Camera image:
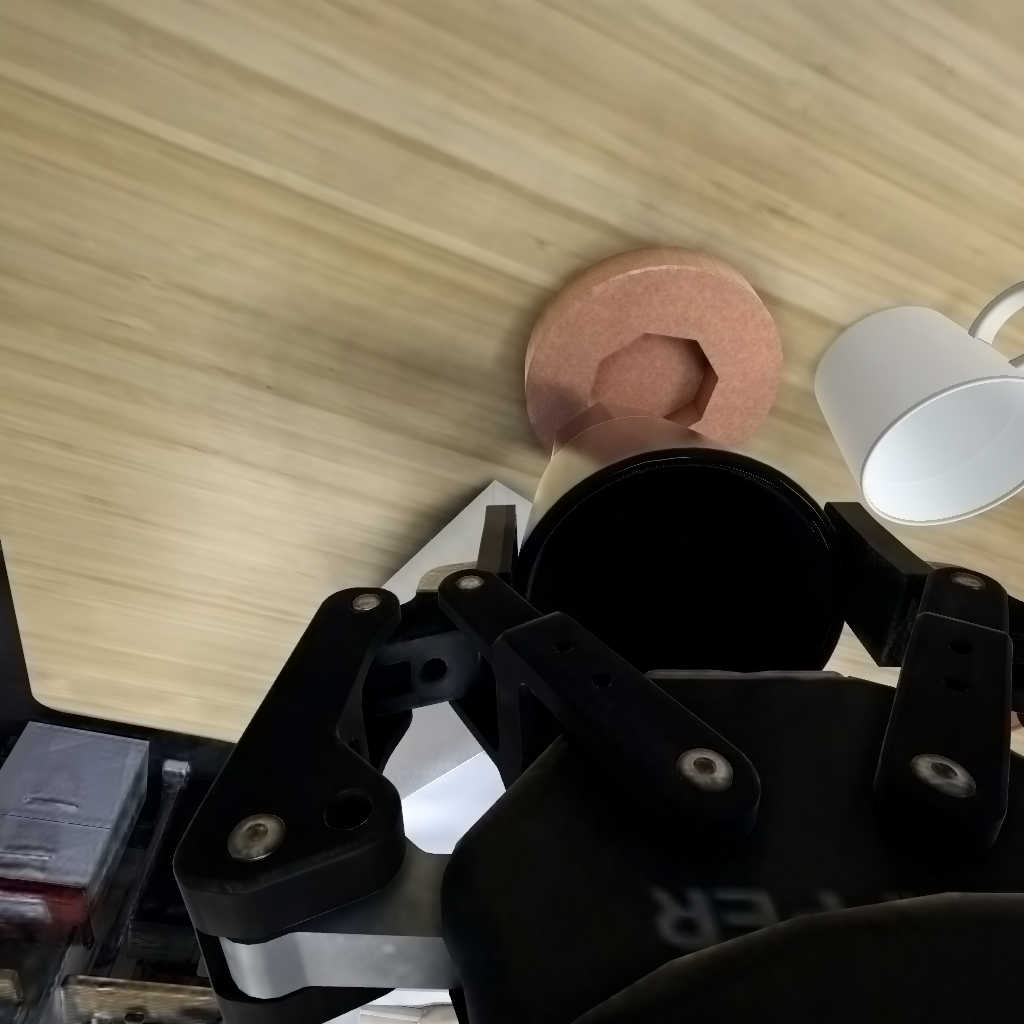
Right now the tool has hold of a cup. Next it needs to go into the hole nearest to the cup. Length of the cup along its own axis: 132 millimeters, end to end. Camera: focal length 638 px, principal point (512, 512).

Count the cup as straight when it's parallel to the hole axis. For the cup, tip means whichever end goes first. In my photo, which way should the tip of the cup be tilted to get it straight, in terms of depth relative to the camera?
Toward the camera
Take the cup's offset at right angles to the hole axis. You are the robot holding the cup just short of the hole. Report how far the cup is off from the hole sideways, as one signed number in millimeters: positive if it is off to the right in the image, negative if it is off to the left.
-25 mm
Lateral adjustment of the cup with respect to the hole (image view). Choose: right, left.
Right
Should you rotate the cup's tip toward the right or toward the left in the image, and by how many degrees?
Toward the right, 6°
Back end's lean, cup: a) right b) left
a
